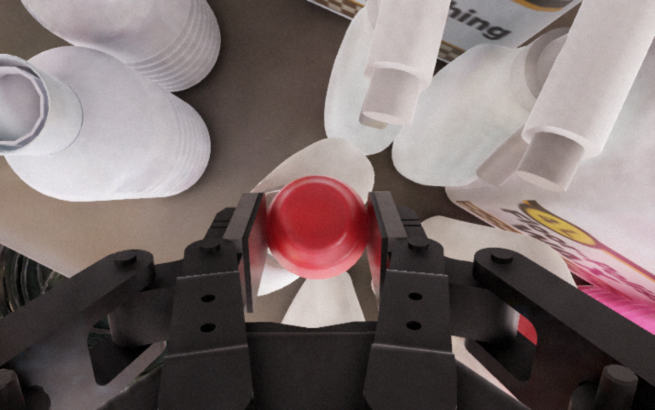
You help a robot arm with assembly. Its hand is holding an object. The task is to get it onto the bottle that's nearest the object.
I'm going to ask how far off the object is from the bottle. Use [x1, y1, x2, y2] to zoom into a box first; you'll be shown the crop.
[210, 160, 440, 390]
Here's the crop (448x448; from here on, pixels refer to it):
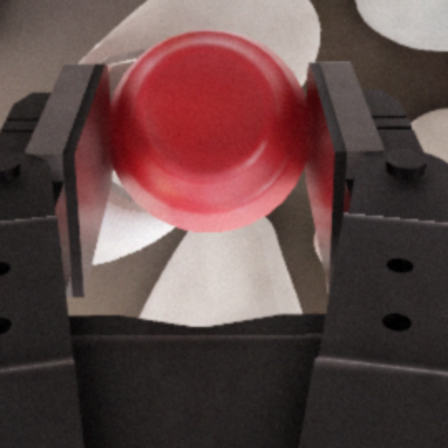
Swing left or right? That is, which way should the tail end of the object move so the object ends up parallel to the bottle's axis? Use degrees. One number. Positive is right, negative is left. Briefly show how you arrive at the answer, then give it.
Leading end at [209, 129]
20 mm back along its center line: [206, 117]
If it were straight, that would be at [208, 140]
The difference has a component of 1.8 px left
At about 6.6 px/mm, that's 1.8 / 6.6 = 0.3 mm
Its tail end leans asin(0.3 / 20) = 1° that way, so its leading end points right
Answer: +1
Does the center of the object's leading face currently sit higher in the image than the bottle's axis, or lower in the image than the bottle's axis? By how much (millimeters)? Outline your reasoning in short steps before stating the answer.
Leading end at [209, 129], bottle at [147, 123]
Gap along the axis ≈ 6.4 mm
Pushed straight on, it lands at [209, 127]
Its miss has a component of 3.3 px down in the image
Scale that way ≈ 5.59 px/mm
Offset = 3.3 / 5.59 = 0.6 mm
Answer: lower, 0.6 mm
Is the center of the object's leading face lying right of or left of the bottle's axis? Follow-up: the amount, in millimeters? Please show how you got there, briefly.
Leading end at [209, 129], bottle at [147, 123]
Gap along the axis ≈ 6.4 mm
Pushed straight on, it lands at [209, 127]
Its miss has a component of 61.5 px right
Scale that way ≈ 5.61 px/mm
Offset = 61.5 / 5.61 = 11.0 mm
Answer: right, 11.0 mm
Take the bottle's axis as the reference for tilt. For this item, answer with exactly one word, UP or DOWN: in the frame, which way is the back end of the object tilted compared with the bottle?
UP
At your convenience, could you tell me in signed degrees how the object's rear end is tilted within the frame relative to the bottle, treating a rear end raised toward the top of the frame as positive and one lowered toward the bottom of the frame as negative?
+10°
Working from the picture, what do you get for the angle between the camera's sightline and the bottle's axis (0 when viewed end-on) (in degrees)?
6 degrees
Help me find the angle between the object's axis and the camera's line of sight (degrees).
6 degrees
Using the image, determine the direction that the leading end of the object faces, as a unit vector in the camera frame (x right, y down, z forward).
[0.00, 0.14, 0.99]
